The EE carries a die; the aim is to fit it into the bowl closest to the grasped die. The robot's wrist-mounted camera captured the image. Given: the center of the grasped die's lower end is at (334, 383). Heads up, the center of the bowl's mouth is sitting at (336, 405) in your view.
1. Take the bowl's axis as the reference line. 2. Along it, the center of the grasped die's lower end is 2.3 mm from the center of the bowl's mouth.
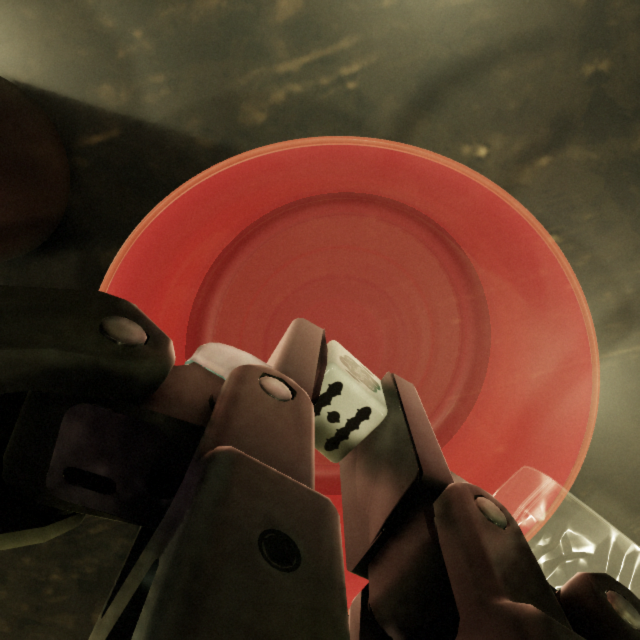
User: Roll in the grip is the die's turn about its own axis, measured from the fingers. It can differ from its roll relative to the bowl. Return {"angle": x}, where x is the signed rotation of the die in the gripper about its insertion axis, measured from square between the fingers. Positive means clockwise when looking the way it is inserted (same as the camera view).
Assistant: {"angle": 10.6}

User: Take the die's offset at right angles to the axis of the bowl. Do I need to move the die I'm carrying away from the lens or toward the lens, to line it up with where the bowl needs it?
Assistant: I need to move it away from the lens.

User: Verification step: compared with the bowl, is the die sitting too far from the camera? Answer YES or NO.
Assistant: NO

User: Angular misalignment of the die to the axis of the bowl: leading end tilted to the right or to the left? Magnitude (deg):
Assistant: left, 1.2 degrees
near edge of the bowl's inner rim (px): (343, 139)
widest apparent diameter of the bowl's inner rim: 505 px
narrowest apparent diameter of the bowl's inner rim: 462 px
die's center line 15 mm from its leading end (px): (335, 414)
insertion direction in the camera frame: [0.04, -0.24, 0.97]
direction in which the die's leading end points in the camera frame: [0.02, -0.27, 0.96]
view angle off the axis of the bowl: 24.1 degrees
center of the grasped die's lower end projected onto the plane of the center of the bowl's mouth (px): (334, 380)
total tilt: 2.1 degrees
